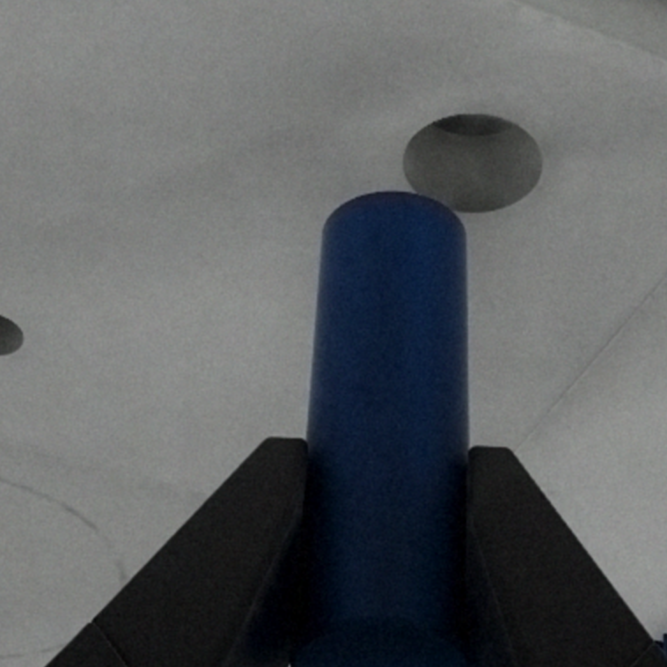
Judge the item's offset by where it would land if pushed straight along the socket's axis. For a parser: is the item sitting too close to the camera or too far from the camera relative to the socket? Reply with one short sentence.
It is too close to the camera.
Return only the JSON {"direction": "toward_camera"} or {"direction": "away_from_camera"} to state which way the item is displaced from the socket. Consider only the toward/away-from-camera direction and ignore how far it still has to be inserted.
{"direction": "toward_camera"}
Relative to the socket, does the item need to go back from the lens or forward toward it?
Back from the lens, 6 mm.
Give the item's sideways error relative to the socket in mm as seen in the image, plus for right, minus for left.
-9 mm
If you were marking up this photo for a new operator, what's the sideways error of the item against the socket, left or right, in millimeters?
Left, 9 mm
